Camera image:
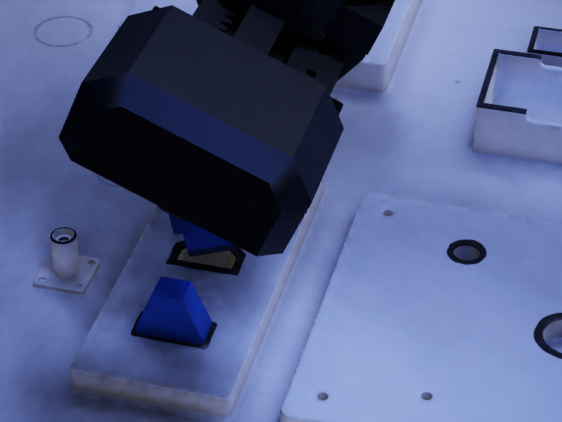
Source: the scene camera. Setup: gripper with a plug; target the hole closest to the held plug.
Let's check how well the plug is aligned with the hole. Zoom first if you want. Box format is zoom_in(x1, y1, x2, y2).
zoom_in(160, 190, 280, 310)
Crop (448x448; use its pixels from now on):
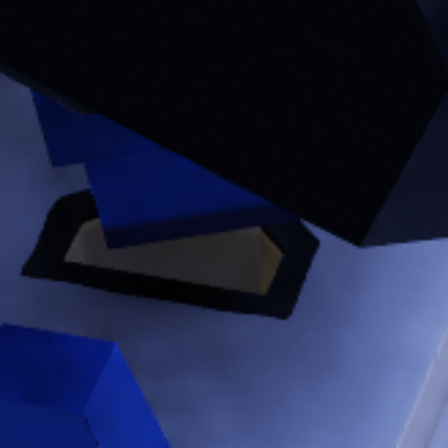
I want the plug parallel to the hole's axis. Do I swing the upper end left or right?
right
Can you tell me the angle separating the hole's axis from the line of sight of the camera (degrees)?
51
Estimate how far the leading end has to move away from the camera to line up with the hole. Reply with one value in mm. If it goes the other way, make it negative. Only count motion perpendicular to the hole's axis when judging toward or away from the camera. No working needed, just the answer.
1.7
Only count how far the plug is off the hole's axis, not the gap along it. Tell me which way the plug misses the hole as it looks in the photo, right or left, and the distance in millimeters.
Right, 2.4 millimeters
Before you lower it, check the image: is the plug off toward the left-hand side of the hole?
No
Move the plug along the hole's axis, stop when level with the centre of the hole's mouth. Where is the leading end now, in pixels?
(208, 256)
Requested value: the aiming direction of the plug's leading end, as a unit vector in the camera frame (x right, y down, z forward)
[0.20, 0.82, 0.53]
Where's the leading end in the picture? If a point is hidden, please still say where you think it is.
(206, 209)
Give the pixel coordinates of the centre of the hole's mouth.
(180, 244)
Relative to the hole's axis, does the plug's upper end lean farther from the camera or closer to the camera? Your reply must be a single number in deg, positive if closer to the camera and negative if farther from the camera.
-5
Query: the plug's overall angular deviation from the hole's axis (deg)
13
